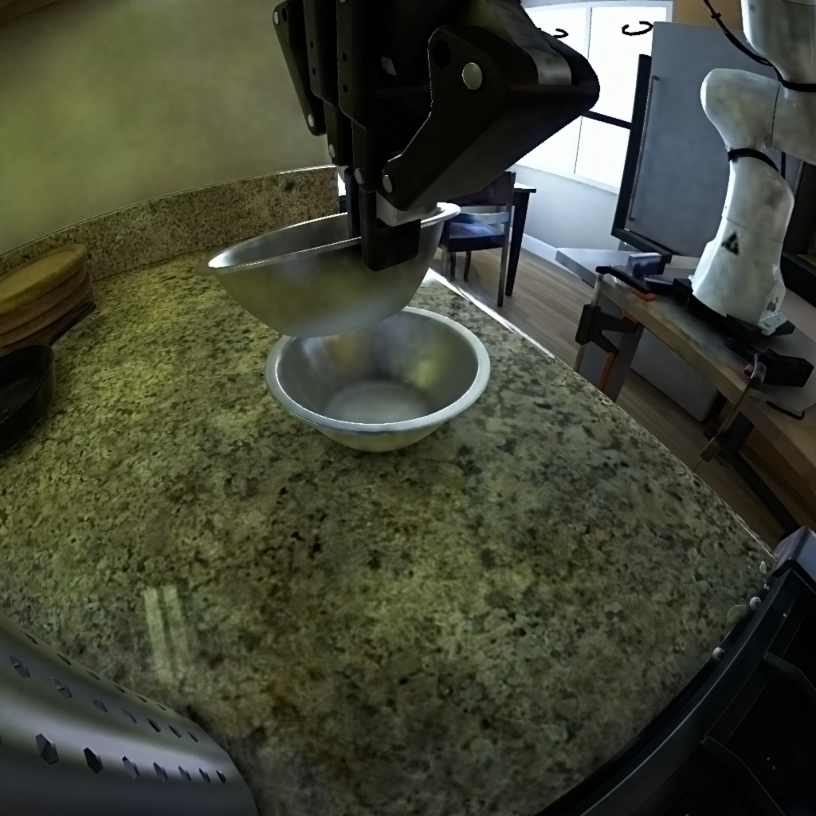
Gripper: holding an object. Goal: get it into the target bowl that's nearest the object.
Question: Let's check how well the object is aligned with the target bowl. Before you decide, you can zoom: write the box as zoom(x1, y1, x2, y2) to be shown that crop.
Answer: zoom(50, 110, 530, 590)
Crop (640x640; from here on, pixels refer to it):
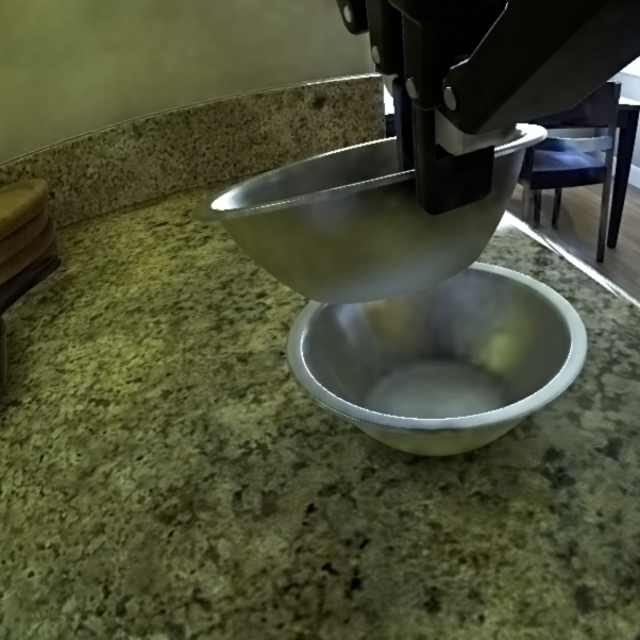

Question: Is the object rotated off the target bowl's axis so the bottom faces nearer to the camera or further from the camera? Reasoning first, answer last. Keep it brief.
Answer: If it were straight, the object would be seen about 63° from end-on
It's seen about 72° from end-on
Its upper end leans 72 - 63 = 9° further from the camera, so its bottom points nearer to the camera
Answer: Nearer

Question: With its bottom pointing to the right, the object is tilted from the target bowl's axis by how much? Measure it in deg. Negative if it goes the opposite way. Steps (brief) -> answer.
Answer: Bottom at (391, 268)
30 mm back along its center line: (375, 200)
If it were straight, that would be at (387, 202)
The difference has a component of 12.2 px to the left
At about 2.51 px/mm, that's 12.2 / 2.51 = 4.9 mm
Its upper end leans asin(4.9 / 30) = 9° that way, so its bottom points to the right
Answer: 9

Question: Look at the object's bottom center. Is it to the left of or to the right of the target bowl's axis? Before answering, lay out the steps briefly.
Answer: Bottom at (391, 268), target bowl at (435, 325)
Gap along the axis ≈ 34.3 mm
Pushed straight in, it lands at (395, 336)
Its miss has a component of 40.5 px to the left
Scale that way ≈ 2.18 px/mm
Offset = 40.5 / 2.18 = 18.6 mm
Answer: Left

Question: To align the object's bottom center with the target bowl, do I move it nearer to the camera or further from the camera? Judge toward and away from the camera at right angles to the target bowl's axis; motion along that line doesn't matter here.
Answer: Further
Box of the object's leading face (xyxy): [305, 239, 479, 307]
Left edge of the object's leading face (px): (306, 288)
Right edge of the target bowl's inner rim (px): (568, 320)
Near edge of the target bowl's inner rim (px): (445, 418)
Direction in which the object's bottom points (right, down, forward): [0.15, 0.83, 0.54]
